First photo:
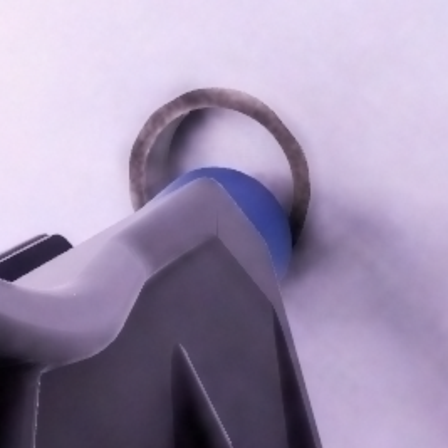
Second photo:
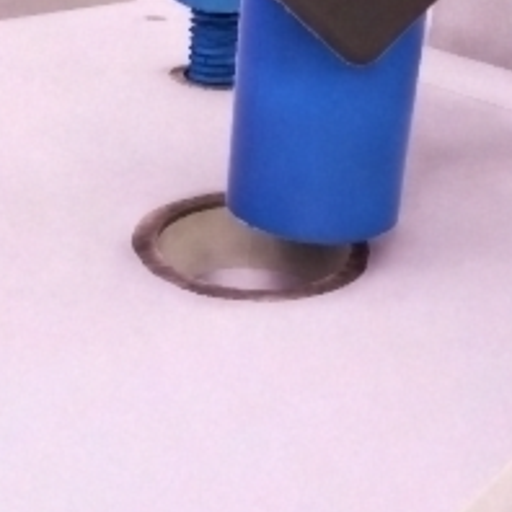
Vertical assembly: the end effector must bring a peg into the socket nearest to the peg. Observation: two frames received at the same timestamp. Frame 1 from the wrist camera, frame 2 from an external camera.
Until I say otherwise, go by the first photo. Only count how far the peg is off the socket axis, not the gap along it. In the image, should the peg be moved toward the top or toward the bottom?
Top
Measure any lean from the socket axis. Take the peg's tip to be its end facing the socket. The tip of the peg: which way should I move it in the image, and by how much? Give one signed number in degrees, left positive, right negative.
-3°
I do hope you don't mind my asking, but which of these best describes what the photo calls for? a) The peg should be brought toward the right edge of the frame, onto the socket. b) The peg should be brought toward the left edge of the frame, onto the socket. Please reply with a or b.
b
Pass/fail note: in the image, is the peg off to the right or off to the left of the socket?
Off to the right
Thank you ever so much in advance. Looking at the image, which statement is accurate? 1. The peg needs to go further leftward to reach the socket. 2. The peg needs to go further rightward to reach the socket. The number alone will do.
1
